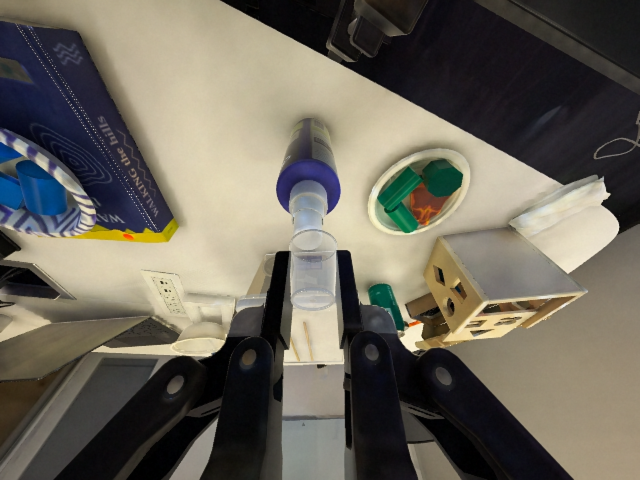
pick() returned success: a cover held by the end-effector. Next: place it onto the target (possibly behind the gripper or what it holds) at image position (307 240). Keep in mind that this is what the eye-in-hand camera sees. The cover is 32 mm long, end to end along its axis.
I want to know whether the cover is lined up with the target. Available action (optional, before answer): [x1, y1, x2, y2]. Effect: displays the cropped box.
[240, 200, 360, 320]
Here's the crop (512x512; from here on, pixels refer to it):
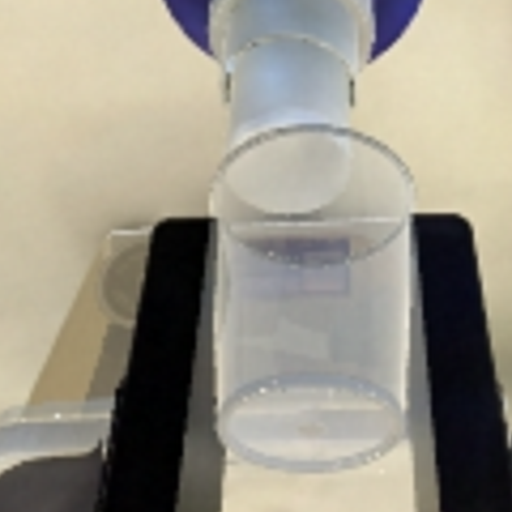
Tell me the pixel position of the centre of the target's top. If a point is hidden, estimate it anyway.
(287, 173)
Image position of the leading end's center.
(313, 199)
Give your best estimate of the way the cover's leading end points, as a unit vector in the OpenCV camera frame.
[-0.02, -0.70, 0.71]
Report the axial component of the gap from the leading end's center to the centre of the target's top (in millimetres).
7.5 mm
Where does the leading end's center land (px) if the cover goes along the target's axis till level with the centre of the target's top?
(313, 158)
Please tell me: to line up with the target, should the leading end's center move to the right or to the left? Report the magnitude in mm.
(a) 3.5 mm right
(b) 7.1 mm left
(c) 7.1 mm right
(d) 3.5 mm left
d
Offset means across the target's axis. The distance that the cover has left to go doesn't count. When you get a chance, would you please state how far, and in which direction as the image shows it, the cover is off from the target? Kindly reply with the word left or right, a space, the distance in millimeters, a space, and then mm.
right 3.5 mm
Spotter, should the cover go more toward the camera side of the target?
No
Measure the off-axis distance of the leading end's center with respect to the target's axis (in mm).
4.4 mm
